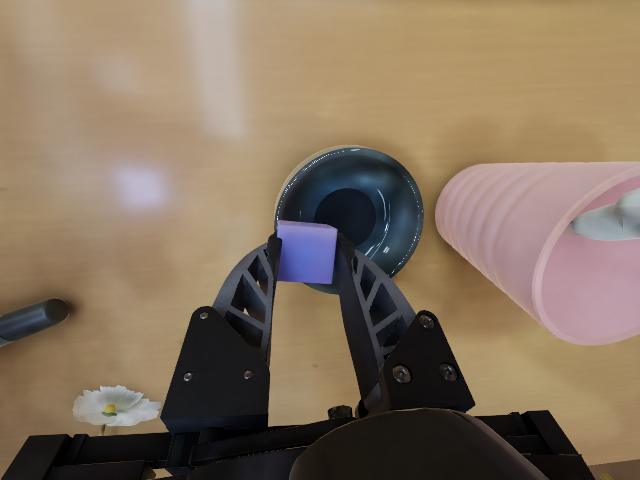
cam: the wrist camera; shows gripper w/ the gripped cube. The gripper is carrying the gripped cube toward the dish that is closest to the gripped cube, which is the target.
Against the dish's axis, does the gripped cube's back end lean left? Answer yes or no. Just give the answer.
no

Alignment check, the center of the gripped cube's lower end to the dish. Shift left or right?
right

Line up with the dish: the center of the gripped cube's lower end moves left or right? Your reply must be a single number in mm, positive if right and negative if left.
32.3

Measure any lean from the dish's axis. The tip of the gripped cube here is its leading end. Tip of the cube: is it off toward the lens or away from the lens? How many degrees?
Away from the lens, 9°

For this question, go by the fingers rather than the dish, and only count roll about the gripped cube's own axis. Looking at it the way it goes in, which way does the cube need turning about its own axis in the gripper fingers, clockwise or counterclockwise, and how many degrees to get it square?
2° counterclockwise

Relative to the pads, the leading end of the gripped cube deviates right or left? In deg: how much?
0°

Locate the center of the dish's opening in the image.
(351,228)

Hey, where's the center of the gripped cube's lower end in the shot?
(301,246)

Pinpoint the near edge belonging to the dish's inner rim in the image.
(328,160)

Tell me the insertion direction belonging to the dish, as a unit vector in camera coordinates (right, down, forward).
[-0.10, -0.33, 0.94]

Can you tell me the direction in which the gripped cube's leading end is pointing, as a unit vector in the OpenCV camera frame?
[-0.15, -0.13, 0.98]

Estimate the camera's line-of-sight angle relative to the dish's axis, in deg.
20°

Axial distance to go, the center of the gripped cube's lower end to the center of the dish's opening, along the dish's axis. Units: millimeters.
6.9 mm

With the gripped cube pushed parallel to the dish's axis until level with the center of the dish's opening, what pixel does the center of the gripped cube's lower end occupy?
(300,242)

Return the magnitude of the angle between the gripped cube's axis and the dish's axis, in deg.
12°
